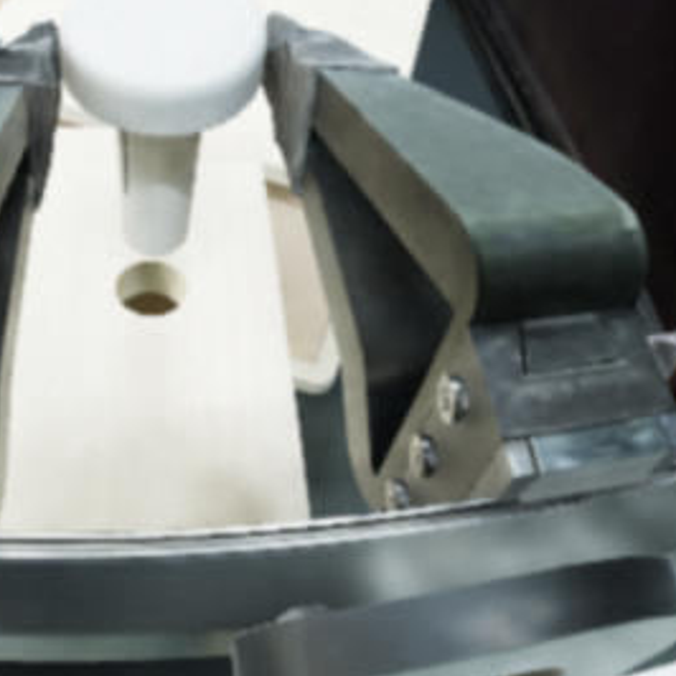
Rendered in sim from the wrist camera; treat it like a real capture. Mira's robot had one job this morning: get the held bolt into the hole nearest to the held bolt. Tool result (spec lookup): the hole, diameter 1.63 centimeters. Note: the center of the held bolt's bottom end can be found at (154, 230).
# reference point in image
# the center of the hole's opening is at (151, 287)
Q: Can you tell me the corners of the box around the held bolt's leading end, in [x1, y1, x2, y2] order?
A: [121, 204, 188, 257]
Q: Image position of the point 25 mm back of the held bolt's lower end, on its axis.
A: (158, 148)
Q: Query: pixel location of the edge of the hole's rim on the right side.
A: (187, 289)
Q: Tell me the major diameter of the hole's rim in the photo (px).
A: 72
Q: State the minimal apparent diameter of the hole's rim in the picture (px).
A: 55
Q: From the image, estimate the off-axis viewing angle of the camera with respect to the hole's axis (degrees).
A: 39
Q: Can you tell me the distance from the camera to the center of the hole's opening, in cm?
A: 20.2 cm
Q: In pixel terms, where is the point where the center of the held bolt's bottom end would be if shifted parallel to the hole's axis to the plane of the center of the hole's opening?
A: (151, 301)
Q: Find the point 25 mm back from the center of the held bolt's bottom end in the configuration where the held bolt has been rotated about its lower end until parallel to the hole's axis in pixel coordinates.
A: (158, 138)
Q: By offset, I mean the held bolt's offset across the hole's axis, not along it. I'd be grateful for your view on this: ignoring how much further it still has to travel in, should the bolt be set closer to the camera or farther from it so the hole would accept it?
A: farther
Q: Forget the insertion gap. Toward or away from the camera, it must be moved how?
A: Away from the camera
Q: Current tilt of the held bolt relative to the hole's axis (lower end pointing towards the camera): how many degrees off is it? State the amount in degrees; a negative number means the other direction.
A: -6
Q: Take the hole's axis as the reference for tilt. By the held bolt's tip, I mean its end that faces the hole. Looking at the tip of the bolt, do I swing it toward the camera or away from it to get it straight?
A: Toward
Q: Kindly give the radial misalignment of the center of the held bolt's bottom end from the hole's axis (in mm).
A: 4.0
